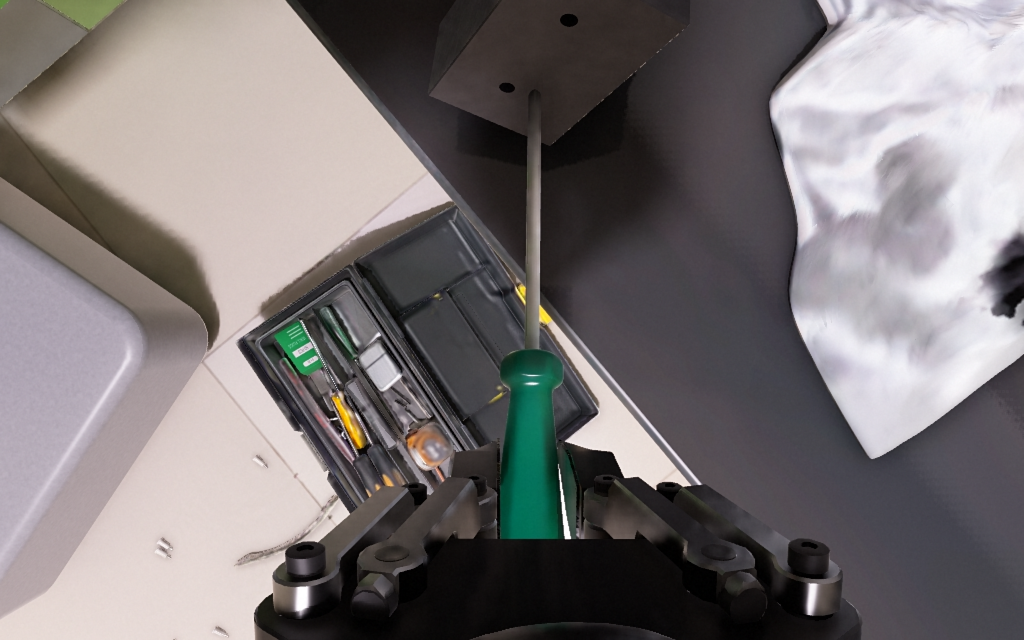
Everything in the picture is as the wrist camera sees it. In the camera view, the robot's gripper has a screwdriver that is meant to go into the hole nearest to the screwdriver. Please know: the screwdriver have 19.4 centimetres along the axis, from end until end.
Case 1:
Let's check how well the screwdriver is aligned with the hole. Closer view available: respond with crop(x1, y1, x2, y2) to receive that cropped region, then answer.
crop(490, 40, 610, 160)
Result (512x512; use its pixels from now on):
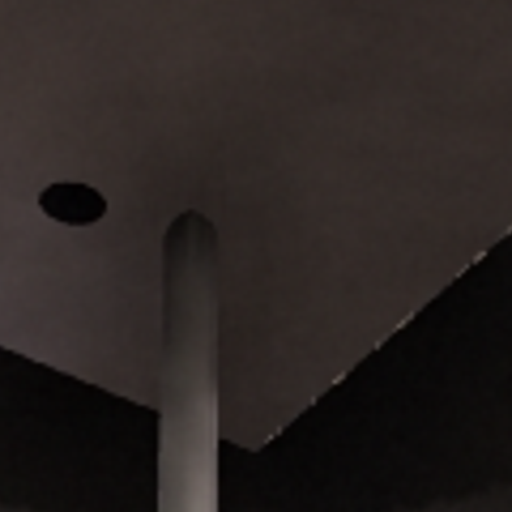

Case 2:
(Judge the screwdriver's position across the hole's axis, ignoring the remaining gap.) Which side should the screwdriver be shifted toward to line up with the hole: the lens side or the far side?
the far side

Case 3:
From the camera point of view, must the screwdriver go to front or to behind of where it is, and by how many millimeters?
To behind, 3.4 mm

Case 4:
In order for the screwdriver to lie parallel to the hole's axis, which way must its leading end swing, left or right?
right

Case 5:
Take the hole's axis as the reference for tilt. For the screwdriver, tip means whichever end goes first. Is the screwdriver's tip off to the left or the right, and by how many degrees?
The left, 5°

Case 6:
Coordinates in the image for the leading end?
(191, 221)

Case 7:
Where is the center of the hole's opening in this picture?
(72, 203)

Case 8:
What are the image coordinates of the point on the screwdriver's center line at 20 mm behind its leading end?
(189, 428)

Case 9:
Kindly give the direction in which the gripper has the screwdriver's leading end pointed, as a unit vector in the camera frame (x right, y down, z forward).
[0.02, -0.94, 0.34]

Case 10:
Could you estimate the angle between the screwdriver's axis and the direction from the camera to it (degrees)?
53 degrees

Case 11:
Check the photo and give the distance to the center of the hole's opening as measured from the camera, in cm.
28.7 cm

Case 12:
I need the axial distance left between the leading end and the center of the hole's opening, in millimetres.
2.9 mm

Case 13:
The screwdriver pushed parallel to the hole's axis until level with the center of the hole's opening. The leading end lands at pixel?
(194, 193)

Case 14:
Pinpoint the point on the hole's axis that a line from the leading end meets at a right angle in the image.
(69, 231)
